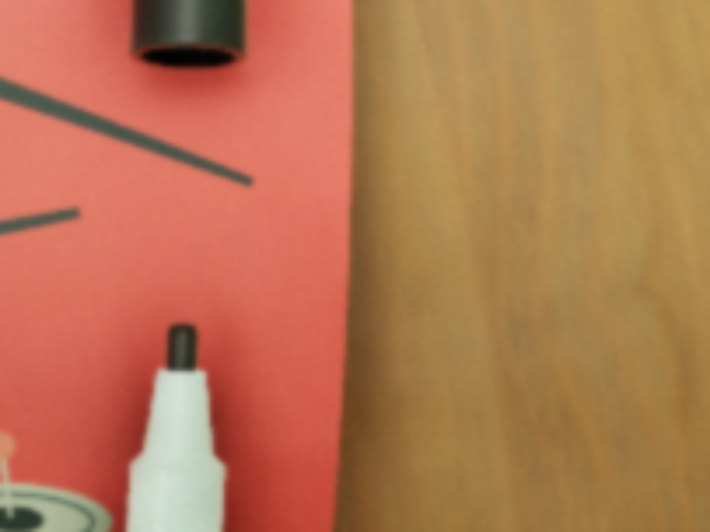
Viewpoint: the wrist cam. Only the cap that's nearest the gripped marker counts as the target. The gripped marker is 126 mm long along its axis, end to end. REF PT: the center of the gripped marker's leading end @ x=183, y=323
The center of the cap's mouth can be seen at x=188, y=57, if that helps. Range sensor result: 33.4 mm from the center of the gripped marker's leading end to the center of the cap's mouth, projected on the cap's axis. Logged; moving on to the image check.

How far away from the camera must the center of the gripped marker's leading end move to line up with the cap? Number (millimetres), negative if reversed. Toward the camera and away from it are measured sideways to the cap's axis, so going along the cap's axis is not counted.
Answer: -2
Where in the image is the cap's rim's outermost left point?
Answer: x=140, y=56
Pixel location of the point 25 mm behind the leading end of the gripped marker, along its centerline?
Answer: x=174, y=520
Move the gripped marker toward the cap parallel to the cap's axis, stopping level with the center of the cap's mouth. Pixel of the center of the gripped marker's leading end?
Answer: x=191, y=61
